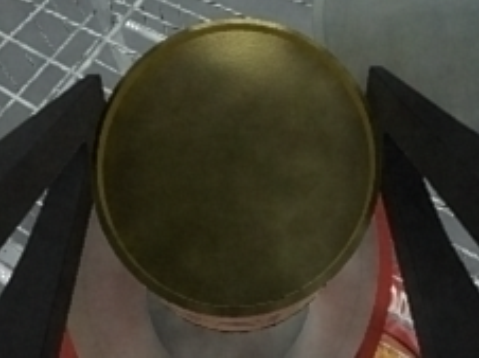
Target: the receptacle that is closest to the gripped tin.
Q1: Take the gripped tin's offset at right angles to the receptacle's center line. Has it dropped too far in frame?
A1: No
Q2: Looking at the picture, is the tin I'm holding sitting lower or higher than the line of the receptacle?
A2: higher
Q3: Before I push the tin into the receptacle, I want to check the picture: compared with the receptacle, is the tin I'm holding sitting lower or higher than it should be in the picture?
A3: higher
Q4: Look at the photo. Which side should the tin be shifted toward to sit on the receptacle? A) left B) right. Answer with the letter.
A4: A
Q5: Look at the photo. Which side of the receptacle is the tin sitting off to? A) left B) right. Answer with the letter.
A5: B
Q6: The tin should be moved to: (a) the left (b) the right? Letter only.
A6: a
